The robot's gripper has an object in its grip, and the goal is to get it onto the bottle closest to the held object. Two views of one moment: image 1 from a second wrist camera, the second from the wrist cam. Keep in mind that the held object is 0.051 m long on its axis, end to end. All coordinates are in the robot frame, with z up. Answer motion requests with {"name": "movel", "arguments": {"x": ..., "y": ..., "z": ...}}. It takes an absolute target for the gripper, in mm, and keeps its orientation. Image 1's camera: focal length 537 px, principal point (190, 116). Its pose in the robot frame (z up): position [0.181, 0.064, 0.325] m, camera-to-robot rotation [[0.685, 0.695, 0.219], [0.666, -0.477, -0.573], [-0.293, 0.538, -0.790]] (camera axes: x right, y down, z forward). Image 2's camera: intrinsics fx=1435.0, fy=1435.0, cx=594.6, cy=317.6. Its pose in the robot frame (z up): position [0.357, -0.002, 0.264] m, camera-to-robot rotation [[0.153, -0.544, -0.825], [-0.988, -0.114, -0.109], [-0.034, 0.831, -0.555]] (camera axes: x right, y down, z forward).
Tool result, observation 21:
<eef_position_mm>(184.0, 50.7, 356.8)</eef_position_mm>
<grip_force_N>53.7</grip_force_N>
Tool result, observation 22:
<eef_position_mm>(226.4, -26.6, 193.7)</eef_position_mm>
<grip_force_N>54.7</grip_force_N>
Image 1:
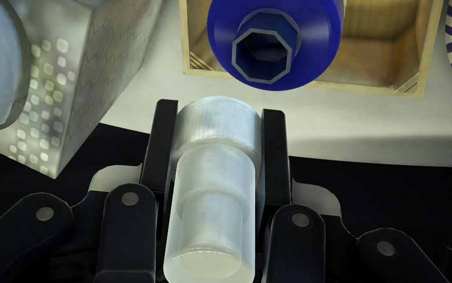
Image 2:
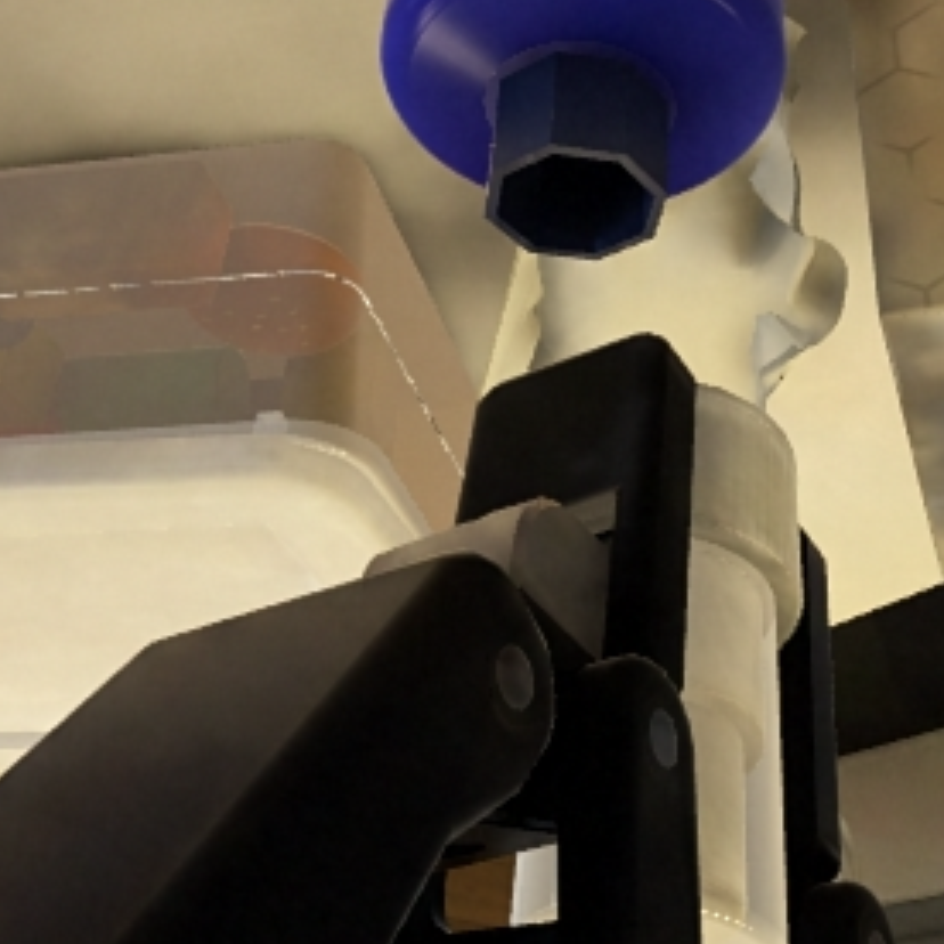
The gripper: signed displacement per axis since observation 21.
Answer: (42.4, -77.3, -163.1)
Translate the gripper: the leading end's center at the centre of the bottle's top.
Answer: {"name": "movel", "arguments": {"x": 224.5, "y": -16.3, "z": 158.8}}
